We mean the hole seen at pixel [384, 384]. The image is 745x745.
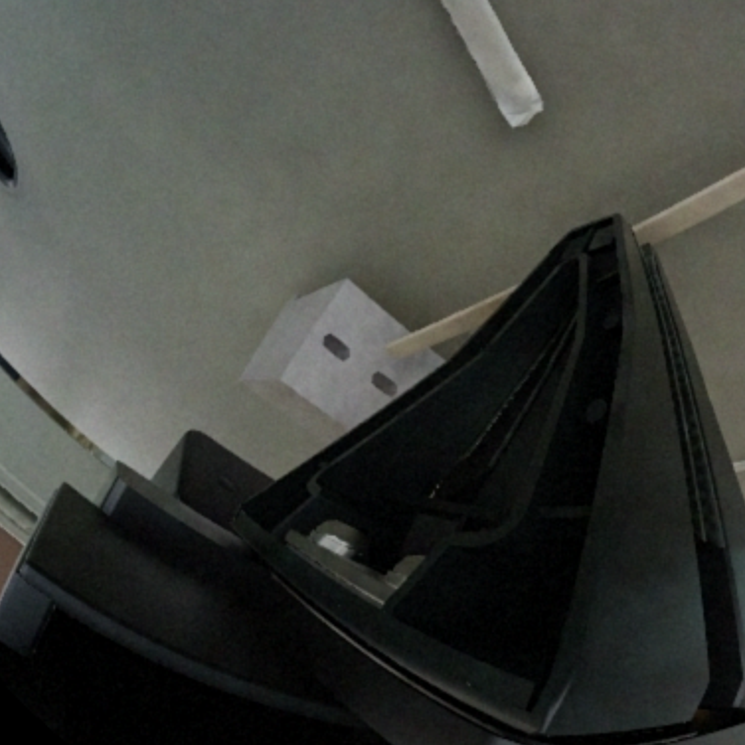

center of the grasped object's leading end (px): (388, 353)
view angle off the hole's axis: 29°
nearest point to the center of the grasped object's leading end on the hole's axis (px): (392, 383)
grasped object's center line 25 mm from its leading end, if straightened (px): (441, 346)
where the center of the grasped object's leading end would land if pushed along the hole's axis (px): (381, 354)

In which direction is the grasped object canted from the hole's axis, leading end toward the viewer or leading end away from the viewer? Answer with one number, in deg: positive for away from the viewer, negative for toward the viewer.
-9

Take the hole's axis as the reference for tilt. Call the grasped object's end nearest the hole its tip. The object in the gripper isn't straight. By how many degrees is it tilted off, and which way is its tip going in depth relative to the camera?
9°, tip toward the camera

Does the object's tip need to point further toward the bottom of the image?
No

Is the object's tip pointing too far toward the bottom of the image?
Yes

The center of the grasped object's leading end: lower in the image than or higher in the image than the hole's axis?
higher

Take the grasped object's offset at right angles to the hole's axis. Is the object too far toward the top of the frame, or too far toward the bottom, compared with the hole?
Too far toward the top
